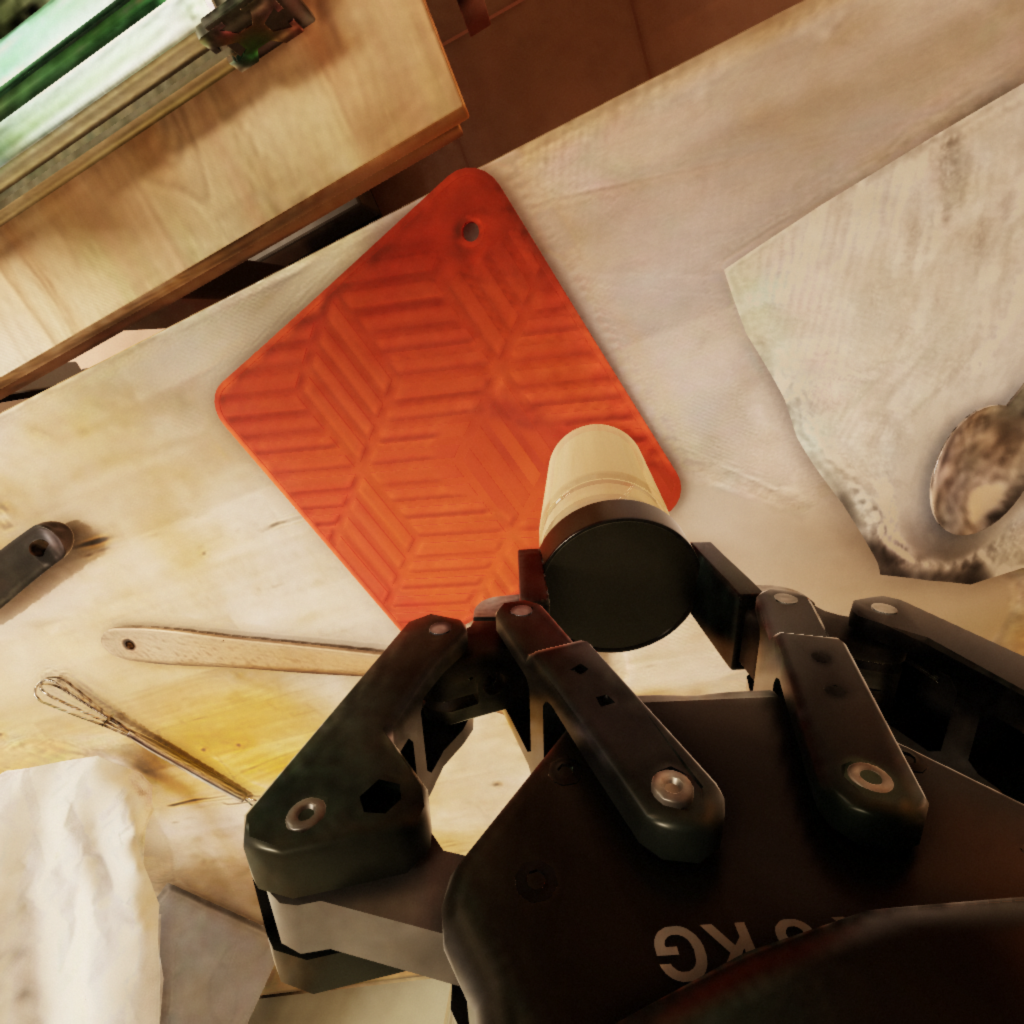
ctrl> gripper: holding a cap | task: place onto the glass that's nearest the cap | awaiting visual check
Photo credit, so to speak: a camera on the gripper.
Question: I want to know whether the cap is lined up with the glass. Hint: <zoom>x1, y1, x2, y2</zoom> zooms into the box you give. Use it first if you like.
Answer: <zoom>460, 410, 720, 670</zoom>
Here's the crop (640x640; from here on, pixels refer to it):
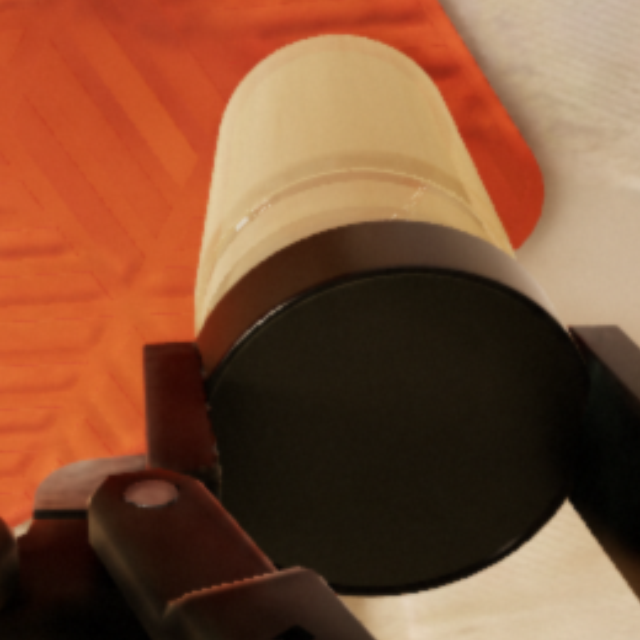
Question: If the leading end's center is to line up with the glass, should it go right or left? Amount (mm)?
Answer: left, 1 mm
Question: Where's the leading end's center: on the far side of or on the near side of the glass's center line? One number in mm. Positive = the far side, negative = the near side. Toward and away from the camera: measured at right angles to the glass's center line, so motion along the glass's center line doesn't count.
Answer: 0
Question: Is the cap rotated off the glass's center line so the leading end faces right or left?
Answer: left
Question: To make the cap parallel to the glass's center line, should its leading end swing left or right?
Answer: right
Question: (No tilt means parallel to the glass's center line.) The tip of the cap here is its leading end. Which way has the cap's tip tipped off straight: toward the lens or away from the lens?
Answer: Toward the lens, by 8°.
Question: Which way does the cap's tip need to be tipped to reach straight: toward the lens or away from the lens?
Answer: Away from the lens, by 8°.
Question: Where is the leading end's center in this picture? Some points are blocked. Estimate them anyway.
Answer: (373, 389)
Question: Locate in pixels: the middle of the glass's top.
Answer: (363, 362)
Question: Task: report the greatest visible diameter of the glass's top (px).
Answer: 337 px
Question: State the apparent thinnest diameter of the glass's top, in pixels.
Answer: 295 px
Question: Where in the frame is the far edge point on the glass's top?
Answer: (383, 504)
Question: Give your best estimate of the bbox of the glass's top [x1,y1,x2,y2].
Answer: [197, 206, 533, 503]
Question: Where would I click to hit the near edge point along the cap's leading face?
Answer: (352, 222)
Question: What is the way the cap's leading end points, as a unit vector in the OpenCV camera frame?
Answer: [-0.02, -0.46, 0.89]
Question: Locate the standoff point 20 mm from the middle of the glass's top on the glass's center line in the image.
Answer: (373, 435)
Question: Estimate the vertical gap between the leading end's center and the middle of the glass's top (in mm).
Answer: 8 mm
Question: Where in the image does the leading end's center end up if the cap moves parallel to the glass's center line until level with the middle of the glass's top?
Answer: (369, 363)
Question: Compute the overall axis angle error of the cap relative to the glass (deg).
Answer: 10°
